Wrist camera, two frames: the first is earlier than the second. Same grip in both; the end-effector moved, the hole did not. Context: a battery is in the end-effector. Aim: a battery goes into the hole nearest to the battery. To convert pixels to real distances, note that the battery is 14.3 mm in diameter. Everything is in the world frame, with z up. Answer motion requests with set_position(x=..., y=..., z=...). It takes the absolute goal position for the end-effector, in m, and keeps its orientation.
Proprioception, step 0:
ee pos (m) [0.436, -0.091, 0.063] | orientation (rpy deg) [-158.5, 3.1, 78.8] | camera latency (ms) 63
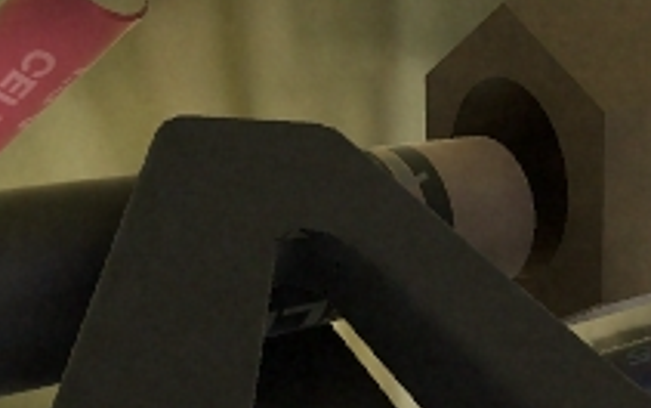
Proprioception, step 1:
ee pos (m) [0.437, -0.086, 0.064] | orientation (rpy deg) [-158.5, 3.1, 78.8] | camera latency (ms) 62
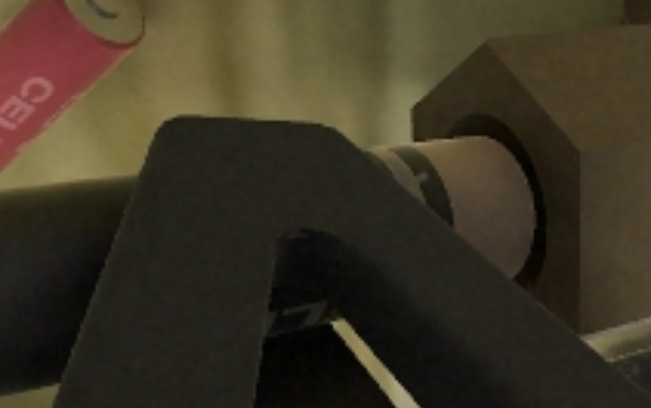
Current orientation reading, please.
[-158.5, 3.1, 78.8]
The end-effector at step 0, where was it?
[0.436, -0.091, 0.063]
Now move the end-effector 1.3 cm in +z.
set_position(x=0.437, y=-0.086, z=0.077)
